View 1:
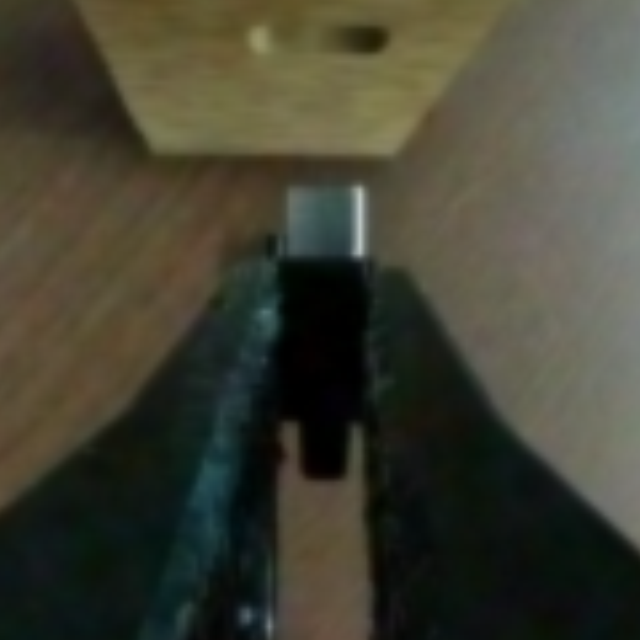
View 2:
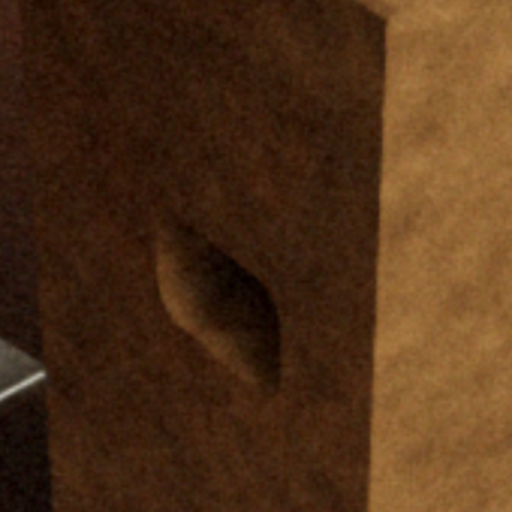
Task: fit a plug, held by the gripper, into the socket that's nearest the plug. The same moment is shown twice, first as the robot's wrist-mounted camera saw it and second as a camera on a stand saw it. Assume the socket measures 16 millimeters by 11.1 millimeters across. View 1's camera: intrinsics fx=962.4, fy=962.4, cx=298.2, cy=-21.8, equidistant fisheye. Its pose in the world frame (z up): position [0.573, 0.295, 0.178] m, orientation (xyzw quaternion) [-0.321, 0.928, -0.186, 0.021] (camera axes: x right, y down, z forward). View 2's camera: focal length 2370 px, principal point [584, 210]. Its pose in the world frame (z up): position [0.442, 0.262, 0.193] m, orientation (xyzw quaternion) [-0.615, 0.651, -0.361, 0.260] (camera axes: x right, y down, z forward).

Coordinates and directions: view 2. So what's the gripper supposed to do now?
Tilt the plug's rear end 4° toward the top of the picture and 4° to the near side, pivoting on its leading end. Turn it 15° clockwise, as seen from its rear end. Shift the plug 2 mm toward the bottom of the picture and 3 mm to the far side. Then slide it straight in.
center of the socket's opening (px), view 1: [319, 40]
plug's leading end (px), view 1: [325, 187]
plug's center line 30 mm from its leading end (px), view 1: [324, 463]
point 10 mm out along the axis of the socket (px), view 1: [319, 125]
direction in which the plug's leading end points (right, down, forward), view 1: [0.01, -0.96, 0.27]
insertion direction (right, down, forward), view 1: [0.00, -0.93, 0.36]
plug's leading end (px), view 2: [22, 360]
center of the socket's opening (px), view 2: [217, 303]
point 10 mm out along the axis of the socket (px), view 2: [109, 353]
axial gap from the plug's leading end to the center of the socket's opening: 18 mm
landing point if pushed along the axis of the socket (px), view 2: [220, 270]
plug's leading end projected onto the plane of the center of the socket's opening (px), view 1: [325, 31]
